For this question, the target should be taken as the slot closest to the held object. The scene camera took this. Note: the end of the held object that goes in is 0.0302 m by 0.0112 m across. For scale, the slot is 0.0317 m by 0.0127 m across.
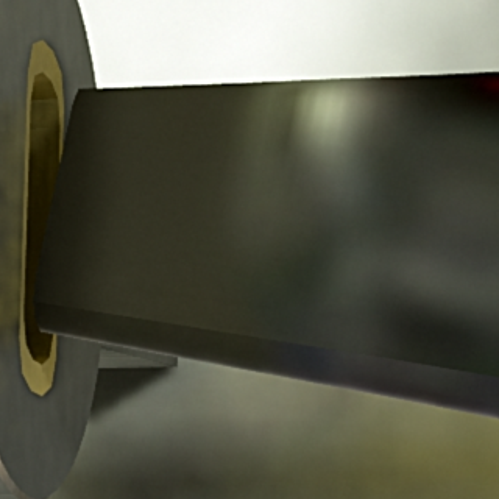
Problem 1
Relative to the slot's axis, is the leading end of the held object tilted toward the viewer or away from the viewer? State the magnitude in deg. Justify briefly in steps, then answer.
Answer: If it were straight, the held object would be seen about 76° from end-on
It's seen about 77° from end-on
Its tail end leans 77 - 76 = 1° away from the viewer, so its leading end points toward the viewer
Answer: Toward, 1°
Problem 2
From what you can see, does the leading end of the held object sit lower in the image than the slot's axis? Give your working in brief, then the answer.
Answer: Leading end at (62, 210), slot at (42, 219)
Gap along the axis ≈ 2.2 mm
Pushed straight in, it lands at (42, 211)
Its miss has a component of 7.7 px toward the top of the picture
Scale that way ≈ 9.18 px/mm
Offset = 7.7 / 9.18 = 0.8 mm
Answer: No
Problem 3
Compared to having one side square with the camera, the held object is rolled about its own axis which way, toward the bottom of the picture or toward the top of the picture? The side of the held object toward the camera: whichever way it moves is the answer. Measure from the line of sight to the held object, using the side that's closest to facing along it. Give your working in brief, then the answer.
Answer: Across its leading end, its midline runs from (37, 326) to (86, 97)
Square to the camera, that would run from (49, 337) to (74, 80)
So it's rolled about 26° toward the top of the picture
Answer: Up
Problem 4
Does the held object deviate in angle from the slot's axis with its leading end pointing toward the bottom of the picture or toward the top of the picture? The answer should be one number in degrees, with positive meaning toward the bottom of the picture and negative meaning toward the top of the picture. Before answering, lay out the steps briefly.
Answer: Leading end at (62, 210)
30 mm back along its center line: (341, 230)
If it were straight, that would be at (343, 197)
The difference has a component of 33.3 px toward the bottom of the picture
At about 9.69 px/mm, that's 33.3 / 9.69 = 3.4 mm
Its tail end leans asin(3.4 / 30) = 7° that way, so its leading end points toward the top of the picture
Answer: -7
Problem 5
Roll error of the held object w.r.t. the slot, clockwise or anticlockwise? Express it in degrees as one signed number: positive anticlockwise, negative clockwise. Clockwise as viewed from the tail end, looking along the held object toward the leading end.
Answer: -16
